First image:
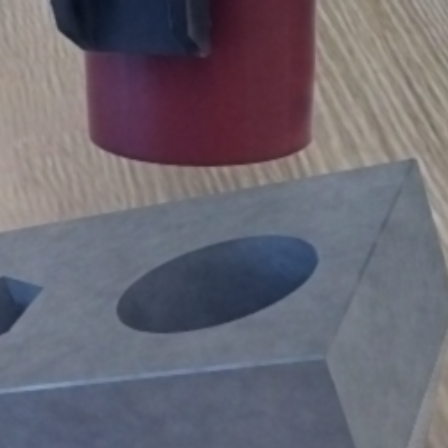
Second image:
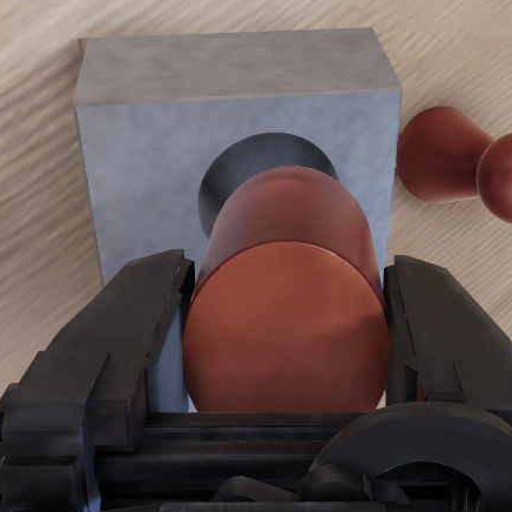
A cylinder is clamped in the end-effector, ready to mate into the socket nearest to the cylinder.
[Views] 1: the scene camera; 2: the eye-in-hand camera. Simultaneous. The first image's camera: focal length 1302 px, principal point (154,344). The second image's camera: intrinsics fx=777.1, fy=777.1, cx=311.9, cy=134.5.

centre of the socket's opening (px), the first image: (215,282)
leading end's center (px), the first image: (199,137)
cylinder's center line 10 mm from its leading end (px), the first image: (198,83)
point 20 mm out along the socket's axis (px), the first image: (181,192)
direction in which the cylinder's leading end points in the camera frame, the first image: [0.03, 0.89, 0.46]
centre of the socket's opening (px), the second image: (269,203)
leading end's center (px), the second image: (291,256)
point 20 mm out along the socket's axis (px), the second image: (277,254)
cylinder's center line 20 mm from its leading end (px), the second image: (291,299)
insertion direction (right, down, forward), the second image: [-0.14, -0.52, 0.84]
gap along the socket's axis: 31 mm
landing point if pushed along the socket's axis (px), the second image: (277,176)
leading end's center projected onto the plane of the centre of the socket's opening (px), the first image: (251,281)
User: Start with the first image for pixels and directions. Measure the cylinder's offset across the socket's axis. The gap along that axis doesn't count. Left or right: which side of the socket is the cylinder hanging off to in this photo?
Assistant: right
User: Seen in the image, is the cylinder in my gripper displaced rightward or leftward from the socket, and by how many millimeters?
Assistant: Rightward, 7 mm
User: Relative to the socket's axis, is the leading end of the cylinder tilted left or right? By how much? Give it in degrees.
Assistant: 18° left
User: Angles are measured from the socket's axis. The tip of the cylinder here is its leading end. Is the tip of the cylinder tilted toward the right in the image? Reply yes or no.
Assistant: no
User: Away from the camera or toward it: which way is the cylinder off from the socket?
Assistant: toward
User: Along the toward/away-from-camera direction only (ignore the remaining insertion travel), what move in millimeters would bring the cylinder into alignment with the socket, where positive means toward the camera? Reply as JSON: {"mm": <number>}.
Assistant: {"mm": -6}
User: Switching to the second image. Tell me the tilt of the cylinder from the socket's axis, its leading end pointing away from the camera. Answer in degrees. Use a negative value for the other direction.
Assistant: 17
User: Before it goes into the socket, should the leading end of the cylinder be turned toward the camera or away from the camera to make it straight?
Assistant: toward
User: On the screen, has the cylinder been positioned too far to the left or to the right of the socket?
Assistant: It has been positioned too far to the right.
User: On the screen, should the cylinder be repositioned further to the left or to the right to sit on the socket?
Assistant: It should be repositioned further to the left.
